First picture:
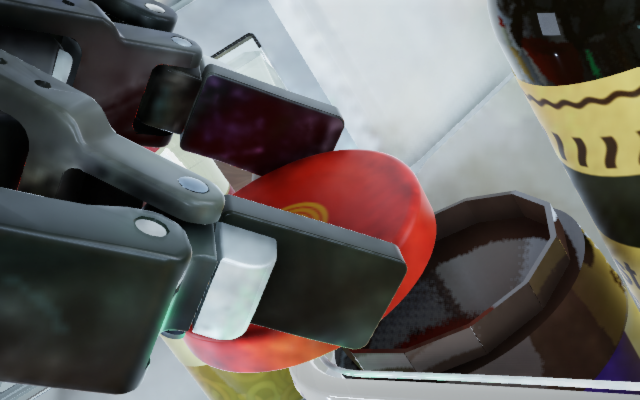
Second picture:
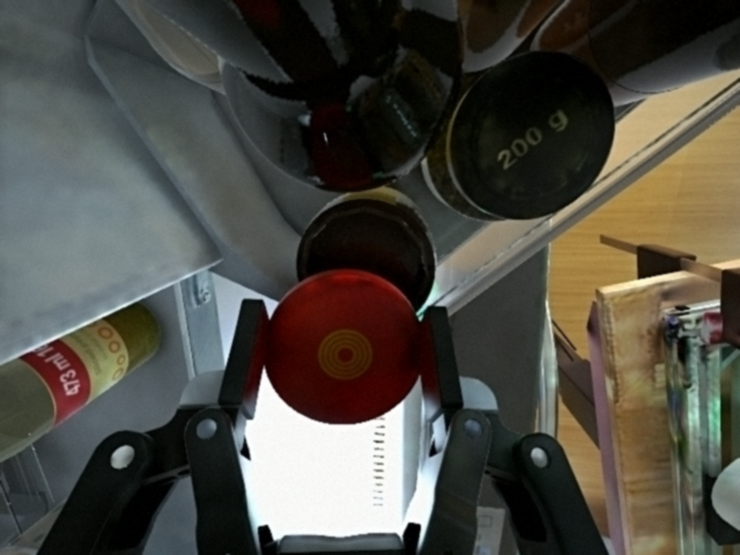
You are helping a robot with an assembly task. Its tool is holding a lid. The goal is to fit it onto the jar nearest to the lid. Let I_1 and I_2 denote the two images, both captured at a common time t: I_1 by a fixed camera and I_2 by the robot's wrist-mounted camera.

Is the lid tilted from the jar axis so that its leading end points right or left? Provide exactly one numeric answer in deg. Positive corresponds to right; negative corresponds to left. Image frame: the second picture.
-8

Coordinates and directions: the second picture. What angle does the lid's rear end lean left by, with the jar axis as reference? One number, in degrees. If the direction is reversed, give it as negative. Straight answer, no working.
-8

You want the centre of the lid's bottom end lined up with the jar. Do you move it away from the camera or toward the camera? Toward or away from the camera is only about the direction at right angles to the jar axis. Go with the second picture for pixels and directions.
Toward

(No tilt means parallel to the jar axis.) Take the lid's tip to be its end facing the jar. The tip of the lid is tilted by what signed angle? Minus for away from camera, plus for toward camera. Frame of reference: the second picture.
-7°

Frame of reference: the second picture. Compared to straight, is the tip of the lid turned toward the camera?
No
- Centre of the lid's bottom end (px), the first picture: (305, 268)
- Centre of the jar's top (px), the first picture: (438, 266)
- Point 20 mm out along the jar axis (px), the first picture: (396, 195)
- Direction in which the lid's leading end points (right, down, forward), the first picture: [0.41, 0.76, 0.50]
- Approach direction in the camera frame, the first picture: [0.50, 0.80, 0.34]
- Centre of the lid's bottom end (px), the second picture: (345, 343)
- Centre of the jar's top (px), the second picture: (362, 274)
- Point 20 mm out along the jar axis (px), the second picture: (356, 288)
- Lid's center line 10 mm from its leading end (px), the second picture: (345, 353)
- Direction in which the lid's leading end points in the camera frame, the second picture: [-0.08, -0.21, 0.97]
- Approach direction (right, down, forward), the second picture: [0.09, -0.28, 0.96]
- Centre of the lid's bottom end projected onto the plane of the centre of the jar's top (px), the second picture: (350, 329)
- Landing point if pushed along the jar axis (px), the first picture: (335, 313)
